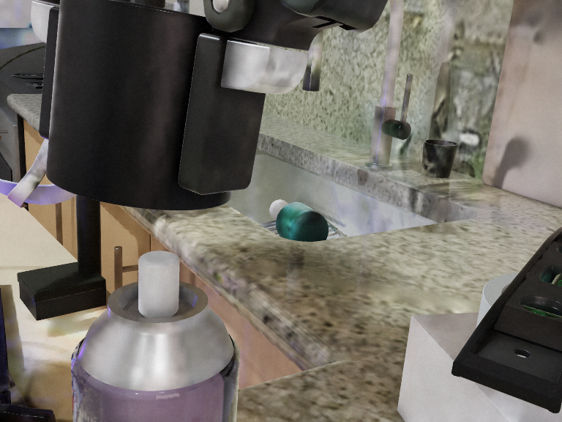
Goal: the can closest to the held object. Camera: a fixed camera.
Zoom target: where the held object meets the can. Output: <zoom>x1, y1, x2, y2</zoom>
<zoom>0, 30, 340, 370</zoom>
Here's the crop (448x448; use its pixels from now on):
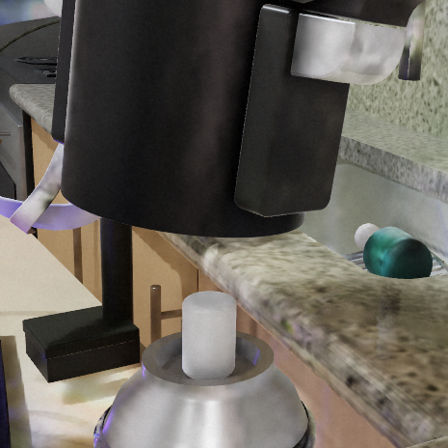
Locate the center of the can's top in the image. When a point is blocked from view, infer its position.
x=209, y=298
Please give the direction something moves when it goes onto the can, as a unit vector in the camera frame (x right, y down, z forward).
[-0.07, 0.95, 0.29]
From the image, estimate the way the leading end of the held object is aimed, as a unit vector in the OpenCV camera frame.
[-0.18, 0.95, 0.25]
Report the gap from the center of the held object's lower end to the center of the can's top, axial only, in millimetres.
22
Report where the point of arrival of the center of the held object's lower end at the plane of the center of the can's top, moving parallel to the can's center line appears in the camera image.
x=186, y=297
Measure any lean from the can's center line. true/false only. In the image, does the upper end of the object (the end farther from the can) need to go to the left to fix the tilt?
true
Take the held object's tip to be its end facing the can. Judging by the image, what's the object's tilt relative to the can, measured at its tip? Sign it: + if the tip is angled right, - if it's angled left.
-7°
